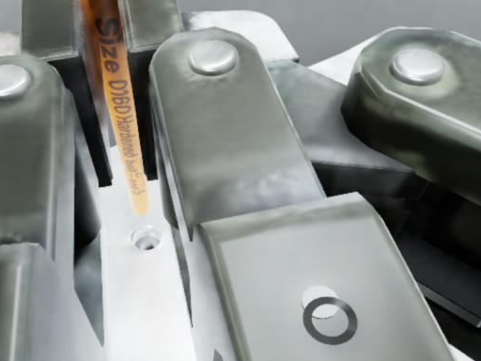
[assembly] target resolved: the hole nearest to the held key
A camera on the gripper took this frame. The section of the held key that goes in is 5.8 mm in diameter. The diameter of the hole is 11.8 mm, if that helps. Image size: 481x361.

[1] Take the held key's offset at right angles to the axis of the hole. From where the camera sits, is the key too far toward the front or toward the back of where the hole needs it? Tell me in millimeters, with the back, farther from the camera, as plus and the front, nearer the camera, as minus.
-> +7.4 mm

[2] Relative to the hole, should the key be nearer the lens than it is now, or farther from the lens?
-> Nearer

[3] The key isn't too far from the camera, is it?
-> Yes, it is.

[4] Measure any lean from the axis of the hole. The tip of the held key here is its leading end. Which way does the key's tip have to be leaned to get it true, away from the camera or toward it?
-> Toward
